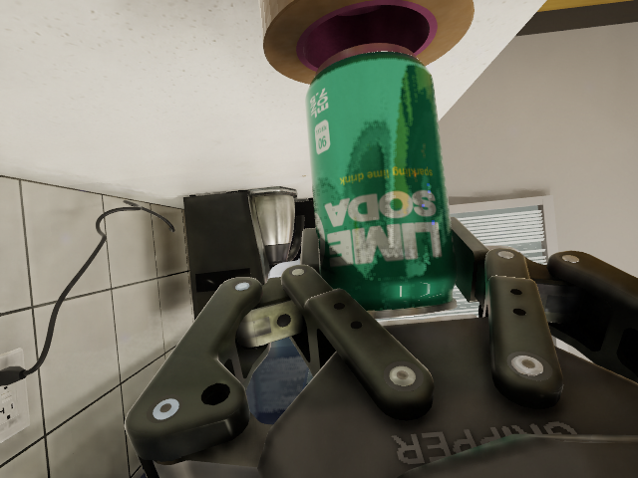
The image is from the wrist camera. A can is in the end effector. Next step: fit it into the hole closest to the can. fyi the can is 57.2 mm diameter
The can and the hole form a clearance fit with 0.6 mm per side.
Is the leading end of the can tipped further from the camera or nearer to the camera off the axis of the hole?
Further
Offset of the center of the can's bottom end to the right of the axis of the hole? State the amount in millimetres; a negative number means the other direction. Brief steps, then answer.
Leading end at (365, 74), hole at (365, 44)
Gap along the axis ≈ 16.3 mm
Pushed straight in, it lands at (361, 39)
Its miss has a component of 2.7 px to the left
Scale that way ≈ 2.2 px/mm
Offset = 2.7 / 2.2 = 1.2 mm
=> -1.2
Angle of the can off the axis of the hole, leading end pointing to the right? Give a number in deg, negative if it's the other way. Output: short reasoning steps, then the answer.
Leading end at (365, 74)
50 mm back along its center line: (376, 181)
If it were straight, that would be at (375, 184)
The difference has a component of 1.0 px to the right
At about 2.26 px/mm, that's 1.0 / 2.26 = 0.4 mm
Its back end leans asin(0.4 / 50) = 0° that way
=> 0
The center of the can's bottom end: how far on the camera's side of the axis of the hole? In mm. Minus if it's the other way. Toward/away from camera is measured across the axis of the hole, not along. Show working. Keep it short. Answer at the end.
Leading end at (365, 74), hole at (365, 44)
Gap along the axis ≈ 16.3 mm
Pushed straight in, it lands at (361, 39)
Its miss has a component of 6.2 px nearer to the camera
Scale that way ≈ 1.11 px/mm
Offset = 6.2 / 1.11 = 5.6 mm
=> 5.6
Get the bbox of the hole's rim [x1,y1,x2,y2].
[303, 5, 429, 73]
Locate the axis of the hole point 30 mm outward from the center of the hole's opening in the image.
(371, 108)
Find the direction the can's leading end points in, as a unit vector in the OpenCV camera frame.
[-0.09, -0.99, 0.10]
